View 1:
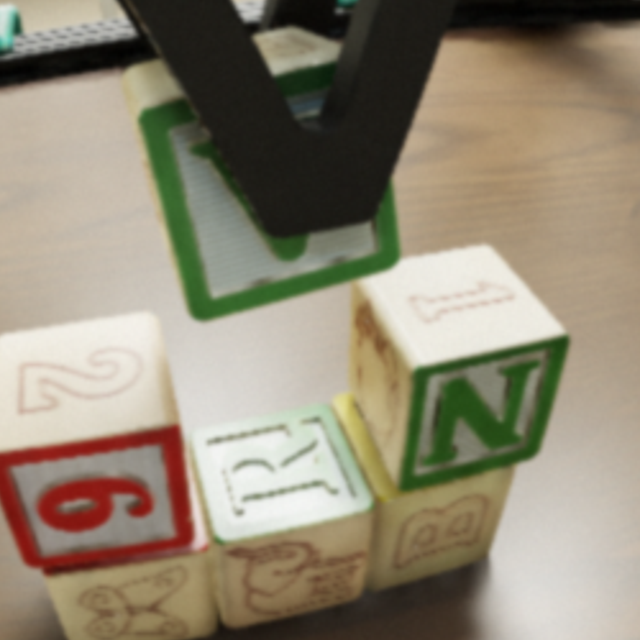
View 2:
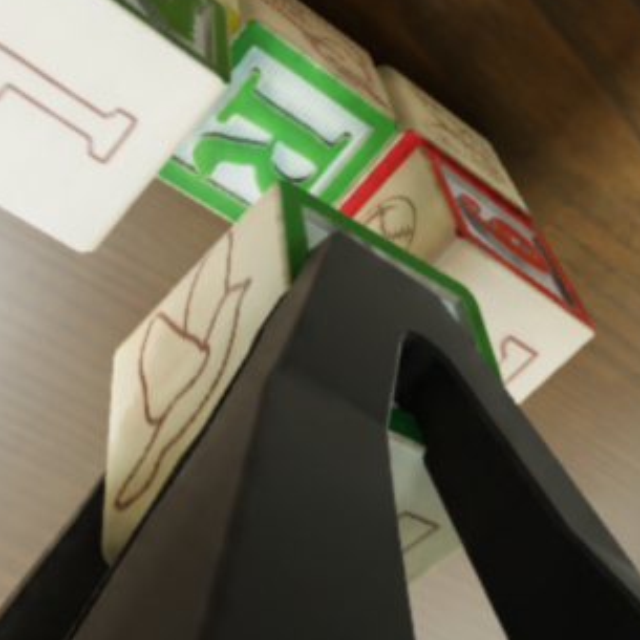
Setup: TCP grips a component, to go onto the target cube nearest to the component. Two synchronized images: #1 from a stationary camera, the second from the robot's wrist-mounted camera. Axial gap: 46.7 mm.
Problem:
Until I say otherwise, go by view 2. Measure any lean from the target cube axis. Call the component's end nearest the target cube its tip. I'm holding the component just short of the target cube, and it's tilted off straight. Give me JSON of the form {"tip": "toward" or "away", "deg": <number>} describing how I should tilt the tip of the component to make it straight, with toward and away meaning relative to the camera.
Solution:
{"tip": "away", "deg": 10}
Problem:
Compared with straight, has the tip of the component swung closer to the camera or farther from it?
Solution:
closer
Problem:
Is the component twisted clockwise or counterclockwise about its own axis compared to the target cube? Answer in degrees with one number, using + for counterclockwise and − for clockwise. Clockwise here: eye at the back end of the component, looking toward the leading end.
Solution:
-1
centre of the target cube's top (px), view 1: (277, 466)
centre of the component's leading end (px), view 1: (273, 253)
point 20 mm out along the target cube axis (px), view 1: (275, 386)
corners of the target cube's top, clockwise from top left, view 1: (184, 427), (328, 398), (380, 507), (214, 545)
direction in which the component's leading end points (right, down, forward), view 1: [0.25, 0.87, 0.42]
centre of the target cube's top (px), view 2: (271, 146)
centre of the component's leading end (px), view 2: (296, 315)
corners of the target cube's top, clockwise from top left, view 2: (250, 13), (406, 125), (289, 260), (134, 167)
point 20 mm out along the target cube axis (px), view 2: (280, 208)
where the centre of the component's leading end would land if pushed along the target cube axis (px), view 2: (272, 143)
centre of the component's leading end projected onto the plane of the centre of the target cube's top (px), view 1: (278, 467)
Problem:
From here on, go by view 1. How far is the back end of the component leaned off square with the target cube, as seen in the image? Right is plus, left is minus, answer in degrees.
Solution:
-8°
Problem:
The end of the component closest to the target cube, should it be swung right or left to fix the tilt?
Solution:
It should be swung left.
